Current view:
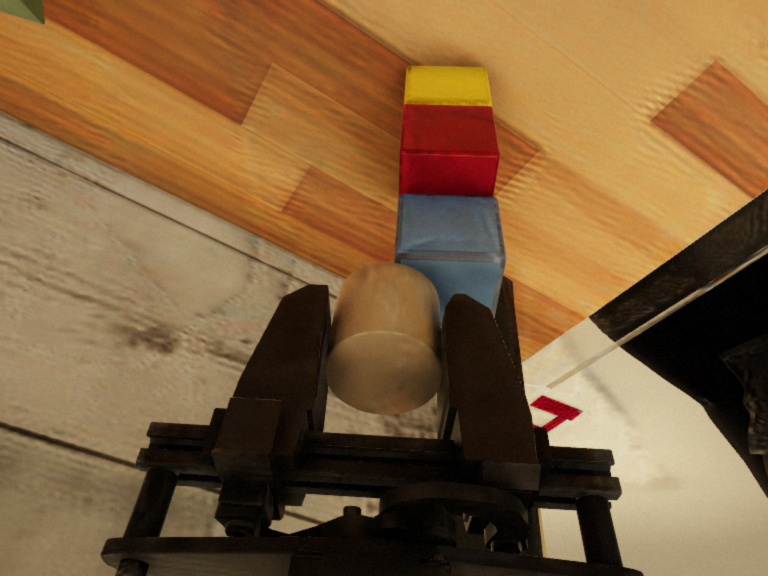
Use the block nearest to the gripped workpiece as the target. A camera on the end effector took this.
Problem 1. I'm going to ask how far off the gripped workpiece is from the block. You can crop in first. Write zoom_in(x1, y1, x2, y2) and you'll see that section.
zoom_in(220, 110, 590, 480)
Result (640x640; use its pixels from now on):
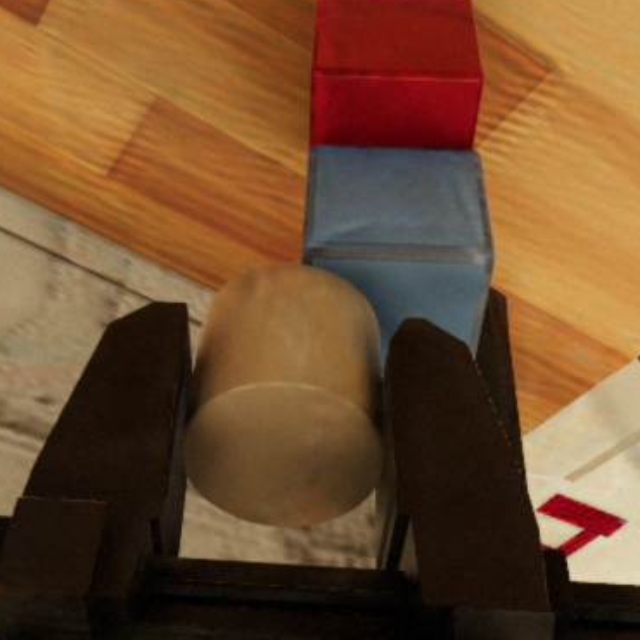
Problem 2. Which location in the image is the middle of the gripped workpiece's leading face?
[290, 334]
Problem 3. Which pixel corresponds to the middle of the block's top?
[391, 319]
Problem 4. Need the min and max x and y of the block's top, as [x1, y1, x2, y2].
[299, 248, 497, 381]
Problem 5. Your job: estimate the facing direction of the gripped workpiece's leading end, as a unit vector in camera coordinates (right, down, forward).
[0.05, -0.60, 0.80]
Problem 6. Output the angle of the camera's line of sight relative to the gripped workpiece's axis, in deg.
39°
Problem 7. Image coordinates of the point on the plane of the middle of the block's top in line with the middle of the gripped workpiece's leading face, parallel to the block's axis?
[291, 324]
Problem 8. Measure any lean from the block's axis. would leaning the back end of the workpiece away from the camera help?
yes
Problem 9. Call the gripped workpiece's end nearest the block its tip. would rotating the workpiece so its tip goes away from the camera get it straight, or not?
no
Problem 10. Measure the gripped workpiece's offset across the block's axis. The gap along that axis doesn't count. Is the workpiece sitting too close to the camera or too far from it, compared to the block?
Too far
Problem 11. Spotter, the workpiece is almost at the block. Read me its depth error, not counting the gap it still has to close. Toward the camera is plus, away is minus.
-2 mm
